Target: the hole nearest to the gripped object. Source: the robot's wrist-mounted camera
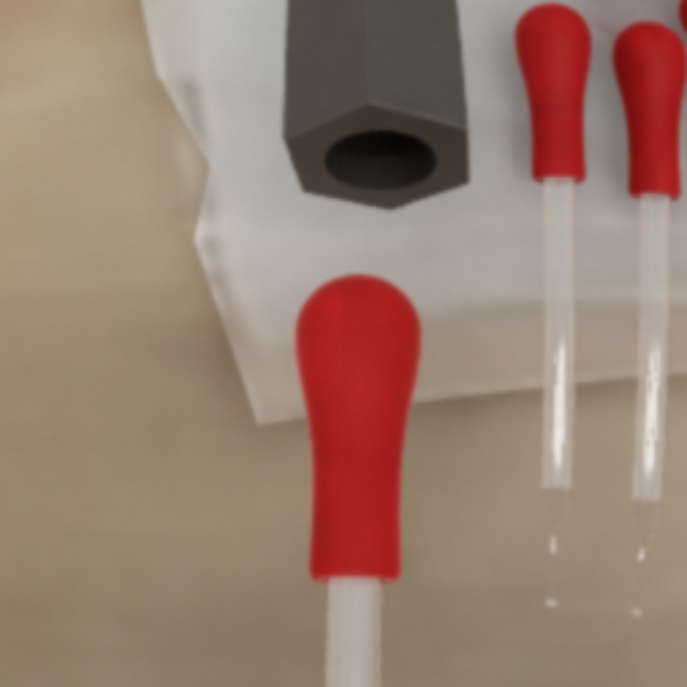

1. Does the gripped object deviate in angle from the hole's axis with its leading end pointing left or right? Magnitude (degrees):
right, 1°
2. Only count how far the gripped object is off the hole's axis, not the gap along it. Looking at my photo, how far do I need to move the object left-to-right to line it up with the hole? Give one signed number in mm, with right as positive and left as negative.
+3.1 mm
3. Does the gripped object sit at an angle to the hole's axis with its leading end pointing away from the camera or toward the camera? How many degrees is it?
0°
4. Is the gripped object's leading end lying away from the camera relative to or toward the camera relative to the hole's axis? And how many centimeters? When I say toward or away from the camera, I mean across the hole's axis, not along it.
toward, 0.95 cm
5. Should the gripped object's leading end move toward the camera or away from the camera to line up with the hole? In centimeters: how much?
away, 0.95 cm
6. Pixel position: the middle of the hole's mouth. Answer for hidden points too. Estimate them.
x=380, y=161
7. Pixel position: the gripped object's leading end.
x=358, y=280
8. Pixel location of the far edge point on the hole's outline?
x=380, y=190
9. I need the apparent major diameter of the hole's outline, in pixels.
113 px
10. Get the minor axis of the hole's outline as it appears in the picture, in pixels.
60 px
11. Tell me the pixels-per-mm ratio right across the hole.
7.0
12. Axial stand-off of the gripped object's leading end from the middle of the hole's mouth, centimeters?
2.41 cm
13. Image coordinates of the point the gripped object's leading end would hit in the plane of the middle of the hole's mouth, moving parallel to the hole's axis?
x=357, y=124
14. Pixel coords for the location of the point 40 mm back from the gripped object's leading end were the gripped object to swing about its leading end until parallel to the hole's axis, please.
x=357, y=602
